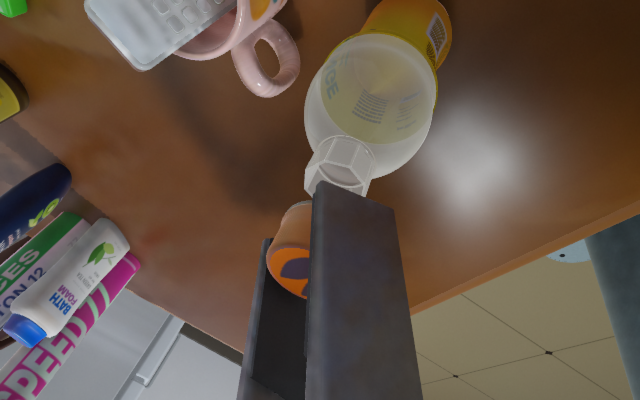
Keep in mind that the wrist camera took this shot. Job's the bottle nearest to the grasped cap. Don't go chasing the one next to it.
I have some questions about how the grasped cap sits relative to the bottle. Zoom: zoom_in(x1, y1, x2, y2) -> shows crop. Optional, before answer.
zoom_in(230, 150, 420, 340)
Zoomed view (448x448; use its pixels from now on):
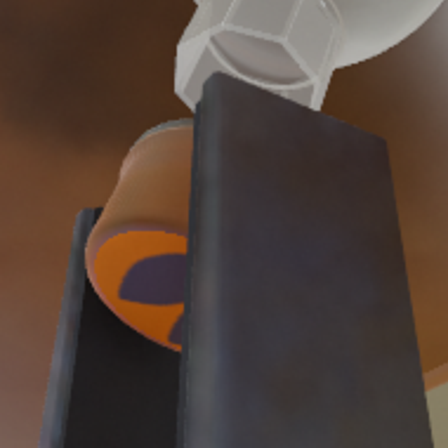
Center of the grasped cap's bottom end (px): x=225, y=199
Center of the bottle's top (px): x=246, y=88
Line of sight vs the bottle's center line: 43.2°
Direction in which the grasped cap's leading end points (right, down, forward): [0.33, -0.64, 0.70]
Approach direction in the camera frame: [0.29, -0.66, 0.70]
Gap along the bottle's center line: 24.8 mm
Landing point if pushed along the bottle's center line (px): x=264, y=98
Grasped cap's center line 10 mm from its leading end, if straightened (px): x=207, y=247
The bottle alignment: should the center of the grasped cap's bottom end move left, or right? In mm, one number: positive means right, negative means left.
-3.7
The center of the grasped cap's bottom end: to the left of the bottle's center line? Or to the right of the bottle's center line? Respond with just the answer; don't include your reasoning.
Right
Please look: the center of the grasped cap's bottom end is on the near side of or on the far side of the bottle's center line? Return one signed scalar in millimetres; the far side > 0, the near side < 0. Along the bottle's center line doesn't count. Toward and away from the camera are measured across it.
0.7
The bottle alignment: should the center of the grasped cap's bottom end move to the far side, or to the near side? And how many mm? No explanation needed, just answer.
Near side, 0.7 mm
